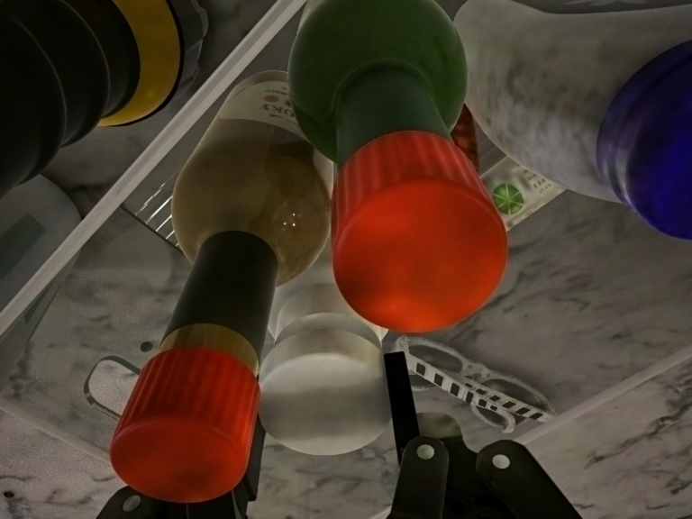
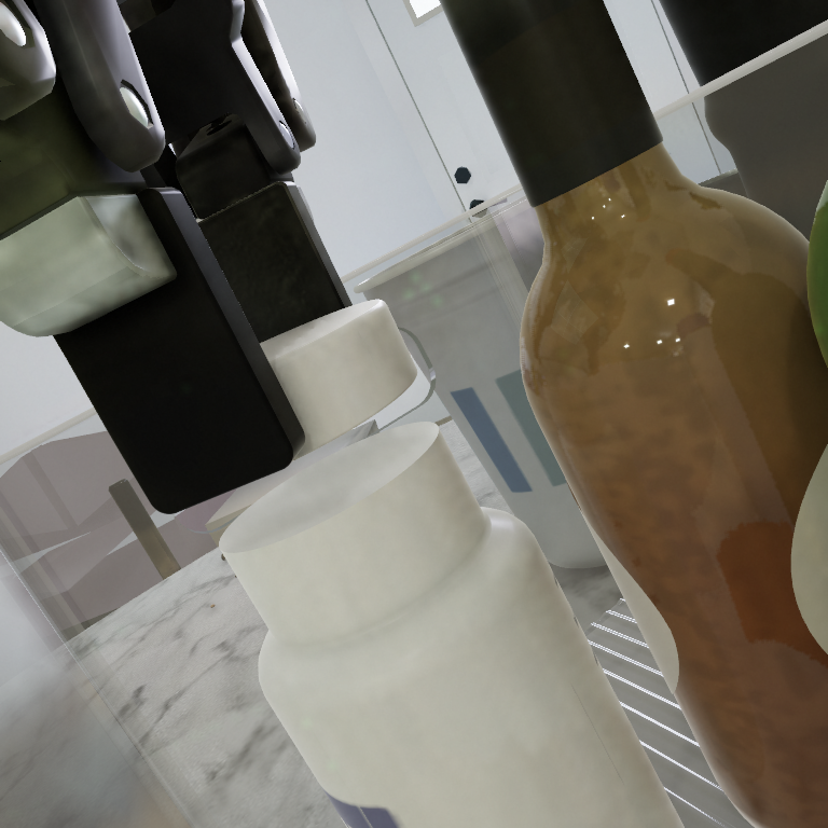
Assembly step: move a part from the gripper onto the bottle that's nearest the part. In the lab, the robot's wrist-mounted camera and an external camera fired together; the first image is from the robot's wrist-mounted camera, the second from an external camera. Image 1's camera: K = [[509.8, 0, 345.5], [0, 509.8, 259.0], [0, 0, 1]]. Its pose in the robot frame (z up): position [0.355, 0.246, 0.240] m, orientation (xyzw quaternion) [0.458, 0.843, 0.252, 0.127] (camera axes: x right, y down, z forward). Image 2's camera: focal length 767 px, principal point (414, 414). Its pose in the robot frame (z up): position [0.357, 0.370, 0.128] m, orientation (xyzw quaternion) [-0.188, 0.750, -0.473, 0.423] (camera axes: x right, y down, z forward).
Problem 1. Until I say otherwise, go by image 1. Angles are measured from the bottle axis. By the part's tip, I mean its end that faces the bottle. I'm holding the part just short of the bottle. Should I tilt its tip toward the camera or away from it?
Toward the camera.
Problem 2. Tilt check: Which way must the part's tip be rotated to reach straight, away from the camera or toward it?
The tip must be rotated 4° toward the camera.
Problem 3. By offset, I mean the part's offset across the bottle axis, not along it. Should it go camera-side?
Yes.
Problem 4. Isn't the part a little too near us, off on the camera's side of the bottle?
No
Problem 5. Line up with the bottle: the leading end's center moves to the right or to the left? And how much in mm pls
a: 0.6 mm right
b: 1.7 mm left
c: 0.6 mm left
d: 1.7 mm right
a
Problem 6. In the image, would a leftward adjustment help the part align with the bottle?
No
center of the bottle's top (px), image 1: (327, 355)
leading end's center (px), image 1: (325, 380)
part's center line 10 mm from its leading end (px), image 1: (325, 401)
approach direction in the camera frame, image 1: [-0.02, -0.54, 0.84]
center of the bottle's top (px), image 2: (329, 481)
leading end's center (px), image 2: (289, 431)
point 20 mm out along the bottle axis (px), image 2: (269, 374)
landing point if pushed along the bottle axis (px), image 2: (319, 484)
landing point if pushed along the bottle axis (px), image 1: (326, 360)
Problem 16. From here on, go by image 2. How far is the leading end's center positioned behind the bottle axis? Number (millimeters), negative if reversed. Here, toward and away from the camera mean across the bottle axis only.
1.8
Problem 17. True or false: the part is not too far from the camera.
False
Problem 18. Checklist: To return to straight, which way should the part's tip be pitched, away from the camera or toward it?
The tip should be pitched 2° toward the camera.
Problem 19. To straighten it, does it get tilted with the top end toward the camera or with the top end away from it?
Top away
